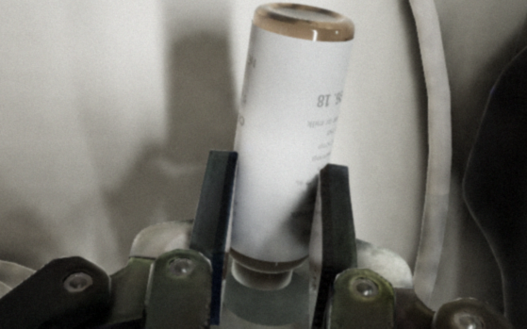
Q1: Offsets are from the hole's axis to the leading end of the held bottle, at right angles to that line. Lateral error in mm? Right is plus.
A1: -2.3 mm
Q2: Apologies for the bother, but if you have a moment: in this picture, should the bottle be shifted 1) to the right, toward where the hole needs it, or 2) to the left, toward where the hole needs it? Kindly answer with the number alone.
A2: 1
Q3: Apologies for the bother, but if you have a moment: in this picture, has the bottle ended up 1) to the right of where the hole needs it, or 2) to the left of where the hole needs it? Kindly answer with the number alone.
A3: 2
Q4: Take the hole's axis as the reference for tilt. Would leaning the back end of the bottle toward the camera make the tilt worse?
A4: No
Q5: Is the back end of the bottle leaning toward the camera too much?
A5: No
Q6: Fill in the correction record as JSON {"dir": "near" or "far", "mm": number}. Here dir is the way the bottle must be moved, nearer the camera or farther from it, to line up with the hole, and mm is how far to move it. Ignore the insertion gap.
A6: {"dir": "near", "mm": 5.5}
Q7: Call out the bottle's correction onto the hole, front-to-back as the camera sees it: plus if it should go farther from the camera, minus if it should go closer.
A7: -5.5 mm
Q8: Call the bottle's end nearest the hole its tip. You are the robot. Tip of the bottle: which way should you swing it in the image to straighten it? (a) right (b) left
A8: a
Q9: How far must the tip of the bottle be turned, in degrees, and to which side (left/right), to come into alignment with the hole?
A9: 2 degrees, right
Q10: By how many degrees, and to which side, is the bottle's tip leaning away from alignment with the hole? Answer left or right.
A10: 2 degrees, left
